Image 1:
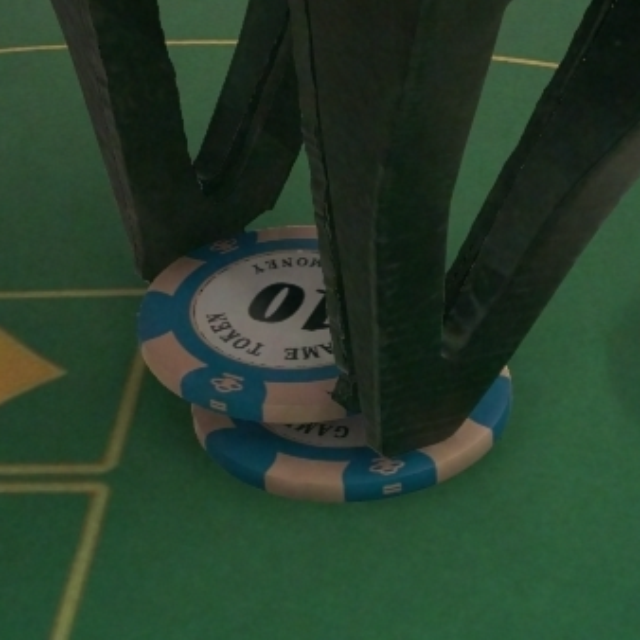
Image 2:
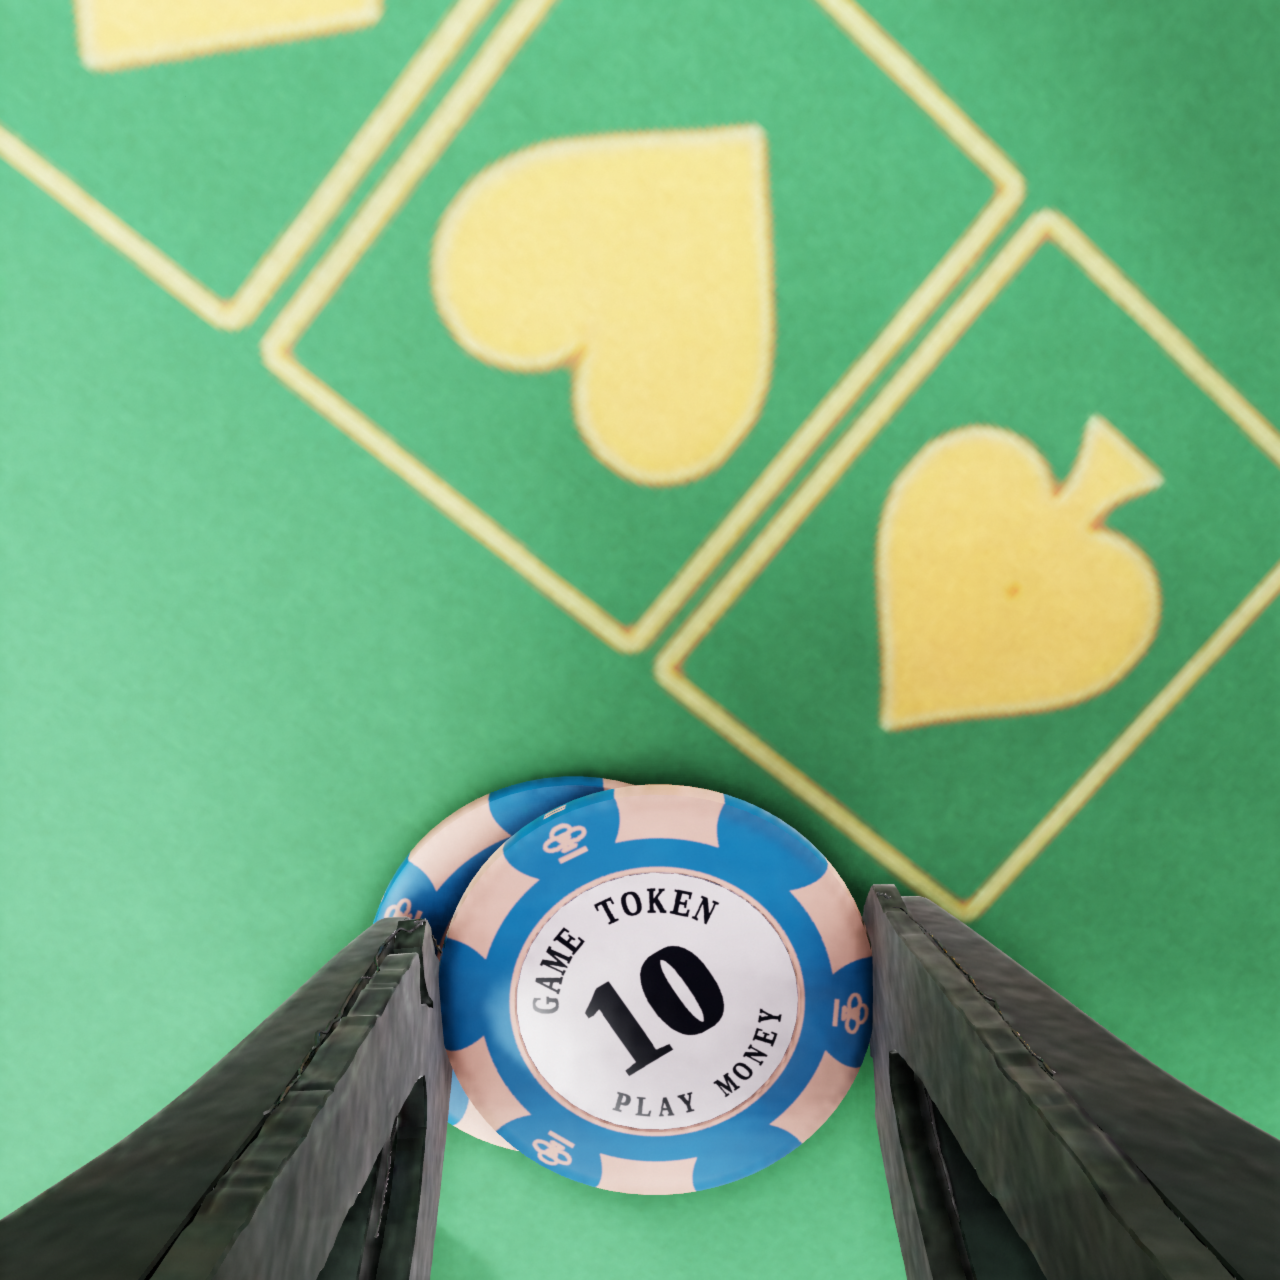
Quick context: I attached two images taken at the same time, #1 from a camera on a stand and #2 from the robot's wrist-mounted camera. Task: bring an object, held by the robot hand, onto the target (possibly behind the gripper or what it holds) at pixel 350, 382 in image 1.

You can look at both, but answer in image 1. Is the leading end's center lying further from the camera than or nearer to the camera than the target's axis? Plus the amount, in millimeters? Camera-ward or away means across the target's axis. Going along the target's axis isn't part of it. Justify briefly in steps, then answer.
Image 1: leading end at (296, 327), target at (350, 382)
Image 2: leading end at (656, 985), target at (571, 980)
Let g be the gap along the axis, d the offset away from image 1's camera, and s the offset to the right in image 1
s ≈ -6.2 mm
In image 1 it looks 7.3 mm out along the axis: 0.83 g + 0.56 d + 0.01 s = 7.3
In image 2 it looks 7.9 mm across the axis (right is positive): 0.83 d - 0.56 s = 7.9
Solving: g = 5.3 mm, d = 5.3 mm
=> Further, 5.3 mm

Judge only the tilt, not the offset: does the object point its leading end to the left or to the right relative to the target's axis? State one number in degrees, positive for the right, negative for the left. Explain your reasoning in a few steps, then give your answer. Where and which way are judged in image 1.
Leading end at (296, 327)
10 mm back along its center line: (293, 260)
If it were straight, that would be at (290, 258)
The difference has a component of 2.8 px to the right
At about 8.13 px/mm, that's 2.8 / 8.13 = 0.3 mm
Its tail end leans asin(0.3 / 10) = 2° that way, so its leading end points to the left
=> -2

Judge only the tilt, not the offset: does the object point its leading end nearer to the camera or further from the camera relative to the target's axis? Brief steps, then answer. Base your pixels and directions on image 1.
Leading end at (296, 327)
10 mm back along its center line: (293, 260)
If it were straight, that would be at (290, 258)
The difference has a component of 2.3 px nearer to the camera
At about 3.99 px/mm, that's 2.3 / 3.99 = 0.6 mm
Its tail end leans asin(0.6 / 10) = 3° that way, so its leading end points further from the camera
=> Further
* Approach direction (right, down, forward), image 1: [0.08, 0.89, 0.45]
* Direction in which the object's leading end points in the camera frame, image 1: [0.04, 0.86, 0.50]
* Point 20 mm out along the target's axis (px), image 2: (573, 1114)
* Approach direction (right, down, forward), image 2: [-0.07, -0.20, 0.98]
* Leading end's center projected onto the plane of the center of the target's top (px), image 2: (651, 957)
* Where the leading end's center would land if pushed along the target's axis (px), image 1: (299, 362)

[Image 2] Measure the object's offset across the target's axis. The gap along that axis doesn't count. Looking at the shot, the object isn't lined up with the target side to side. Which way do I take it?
Left

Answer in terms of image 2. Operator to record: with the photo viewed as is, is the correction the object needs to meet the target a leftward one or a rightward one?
Leftward
